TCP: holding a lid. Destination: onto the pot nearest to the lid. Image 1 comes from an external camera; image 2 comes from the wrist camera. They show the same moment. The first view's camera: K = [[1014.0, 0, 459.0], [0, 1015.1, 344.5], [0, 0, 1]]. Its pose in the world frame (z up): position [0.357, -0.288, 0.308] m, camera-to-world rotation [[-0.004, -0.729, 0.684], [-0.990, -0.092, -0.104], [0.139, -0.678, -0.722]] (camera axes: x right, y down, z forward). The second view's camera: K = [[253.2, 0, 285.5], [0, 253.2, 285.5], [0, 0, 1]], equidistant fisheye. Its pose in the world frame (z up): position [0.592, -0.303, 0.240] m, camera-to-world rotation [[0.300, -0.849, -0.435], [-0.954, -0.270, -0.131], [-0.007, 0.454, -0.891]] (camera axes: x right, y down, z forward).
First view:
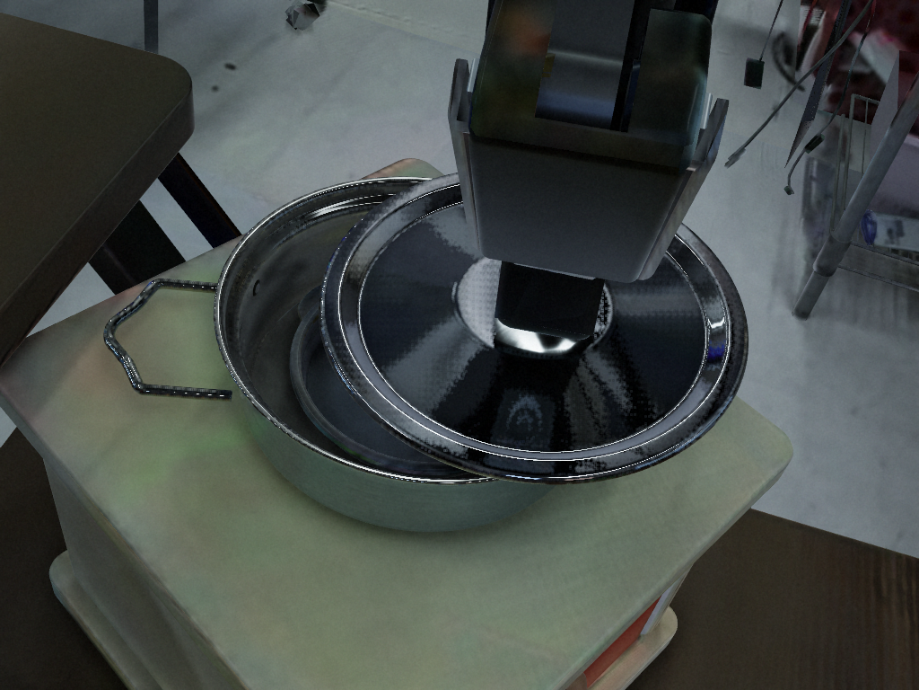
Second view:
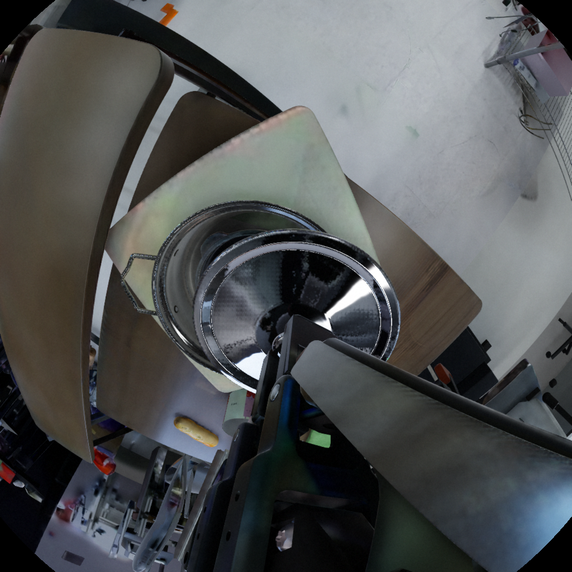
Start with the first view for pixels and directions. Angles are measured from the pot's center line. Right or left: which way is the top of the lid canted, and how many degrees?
Left, 4 degrees

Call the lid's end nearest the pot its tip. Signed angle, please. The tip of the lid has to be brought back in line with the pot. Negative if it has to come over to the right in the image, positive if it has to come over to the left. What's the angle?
4°

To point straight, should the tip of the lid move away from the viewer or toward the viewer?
toward

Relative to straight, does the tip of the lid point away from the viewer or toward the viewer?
away
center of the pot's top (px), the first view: (431,308)
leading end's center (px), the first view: (532,311)
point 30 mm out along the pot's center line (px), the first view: (447,210)
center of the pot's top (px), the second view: (248,309)
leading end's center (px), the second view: (294,332)
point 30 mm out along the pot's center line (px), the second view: (238,352)
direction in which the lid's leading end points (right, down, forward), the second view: [0.09, -0.45, 0.89]
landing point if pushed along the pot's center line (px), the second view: (294,326)
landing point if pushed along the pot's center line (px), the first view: (528,326)

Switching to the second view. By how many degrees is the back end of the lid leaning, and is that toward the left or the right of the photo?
5°, toward the left.
